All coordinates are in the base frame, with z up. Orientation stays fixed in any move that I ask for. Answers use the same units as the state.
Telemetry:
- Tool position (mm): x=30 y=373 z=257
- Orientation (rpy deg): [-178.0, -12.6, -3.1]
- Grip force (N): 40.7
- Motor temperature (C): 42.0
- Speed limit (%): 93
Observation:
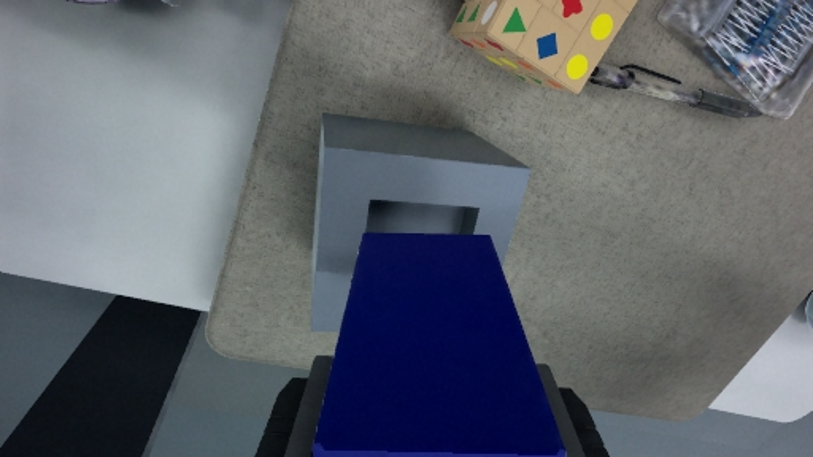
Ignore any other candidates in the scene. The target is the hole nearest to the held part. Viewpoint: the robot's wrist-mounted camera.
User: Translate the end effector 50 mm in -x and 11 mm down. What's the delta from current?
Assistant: x=-50 y=0 z=-11
